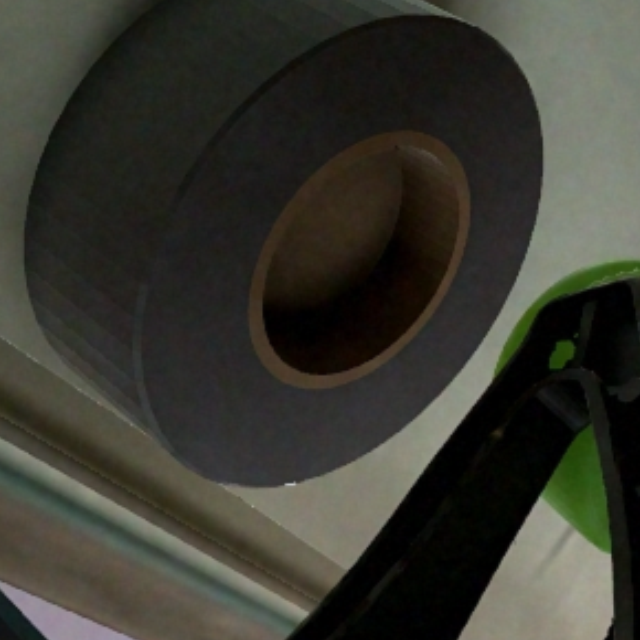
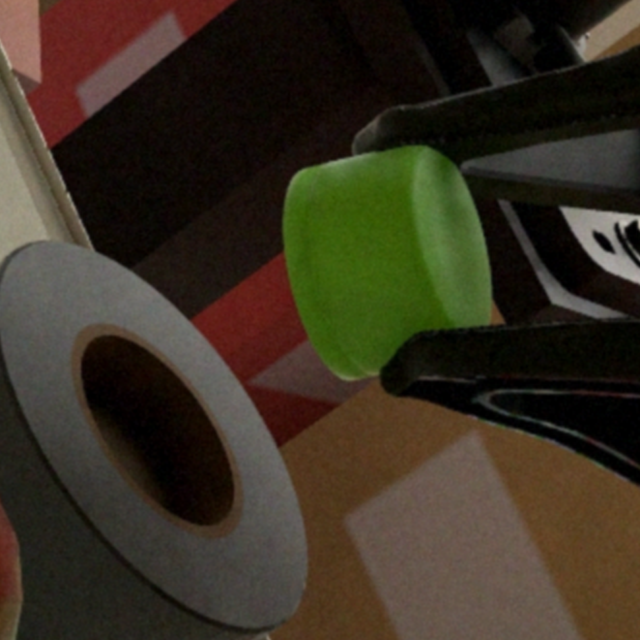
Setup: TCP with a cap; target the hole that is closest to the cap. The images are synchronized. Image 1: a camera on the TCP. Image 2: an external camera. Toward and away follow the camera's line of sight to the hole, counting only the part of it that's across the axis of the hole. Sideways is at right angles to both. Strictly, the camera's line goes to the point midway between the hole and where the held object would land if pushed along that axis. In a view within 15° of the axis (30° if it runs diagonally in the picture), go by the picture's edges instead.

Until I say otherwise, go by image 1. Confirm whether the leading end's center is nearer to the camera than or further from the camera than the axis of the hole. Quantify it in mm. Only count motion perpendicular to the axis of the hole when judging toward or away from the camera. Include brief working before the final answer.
Image 1: leading end at (602, 376), hole at (366, 262)
Image 2: leading end at (327, 275), hole at (159, 429)
Let g be the gap along the axis, d the offset away from image 1's camera, and s the offset downward in image 1
s ≈ -3.8 mm
In image 1 it looks 29.7 mm out along the axis: 0.78 g + 0.63 d + 0.01 s = 29.7
In image 2 it looks -3.7 mm across the axis (down is positive): -0.97 d + 0.25 s = -3.7
Solving: g = 35.8 mm, d = 2.8 mm
Final answer: further, 2.8 mm

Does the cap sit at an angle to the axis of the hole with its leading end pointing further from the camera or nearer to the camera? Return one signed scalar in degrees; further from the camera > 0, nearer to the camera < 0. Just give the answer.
21
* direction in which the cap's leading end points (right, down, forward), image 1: [-0.53, -0.31, 0.79]
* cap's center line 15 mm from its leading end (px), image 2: (428, 251)
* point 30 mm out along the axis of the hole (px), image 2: (316, 315)
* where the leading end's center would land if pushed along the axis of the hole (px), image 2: (136, 413)
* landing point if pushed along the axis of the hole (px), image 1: (394, 245)
